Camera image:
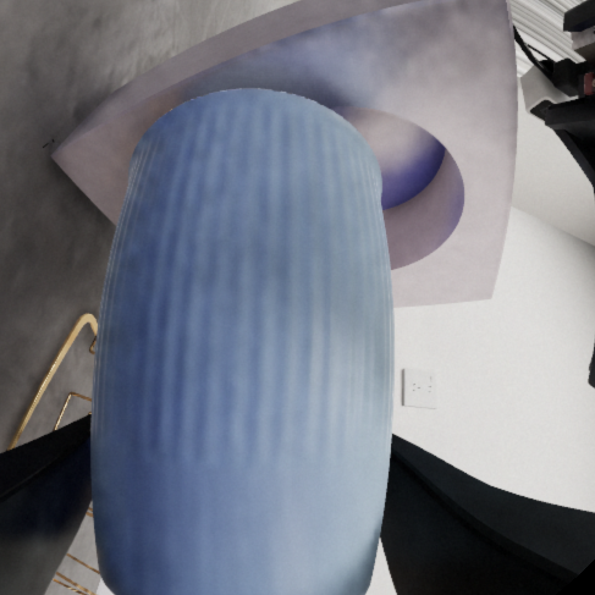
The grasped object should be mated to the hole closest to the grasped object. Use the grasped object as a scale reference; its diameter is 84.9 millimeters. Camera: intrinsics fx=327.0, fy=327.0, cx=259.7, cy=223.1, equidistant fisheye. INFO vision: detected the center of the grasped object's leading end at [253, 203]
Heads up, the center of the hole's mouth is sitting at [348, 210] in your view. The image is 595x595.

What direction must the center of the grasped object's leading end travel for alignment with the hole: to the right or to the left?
Right

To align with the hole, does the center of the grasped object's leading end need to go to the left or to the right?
Right

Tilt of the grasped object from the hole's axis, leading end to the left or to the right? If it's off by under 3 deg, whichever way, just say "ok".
Left

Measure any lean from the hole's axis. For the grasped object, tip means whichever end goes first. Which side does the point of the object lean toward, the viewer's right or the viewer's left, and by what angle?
The viewer's left, 11.7°

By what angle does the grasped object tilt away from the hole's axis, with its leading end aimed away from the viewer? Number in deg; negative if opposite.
0.9

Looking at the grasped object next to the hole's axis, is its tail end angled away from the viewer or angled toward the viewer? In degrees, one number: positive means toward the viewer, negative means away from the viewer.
0.9

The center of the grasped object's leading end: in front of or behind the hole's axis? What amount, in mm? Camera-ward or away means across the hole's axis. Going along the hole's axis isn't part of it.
6.1 mm in front

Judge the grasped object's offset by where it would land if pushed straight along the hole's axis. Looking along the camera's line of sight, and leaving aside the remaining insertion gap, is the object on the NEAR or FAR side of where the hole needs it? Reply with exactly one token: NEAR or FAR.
NEAR
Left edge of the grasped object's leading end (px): [133, 198]
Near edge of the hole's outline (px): [381, 110]
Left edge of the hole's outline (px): [235, 187]
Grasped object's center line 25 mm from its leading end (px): [250, 267]
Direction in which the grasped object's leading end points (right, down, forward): [0.03, -0.77, 0.64]
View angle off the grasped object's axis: 47.0 deg
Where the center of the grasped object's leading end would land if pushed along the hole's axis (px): [261, 180]
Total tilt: 11.8 deg
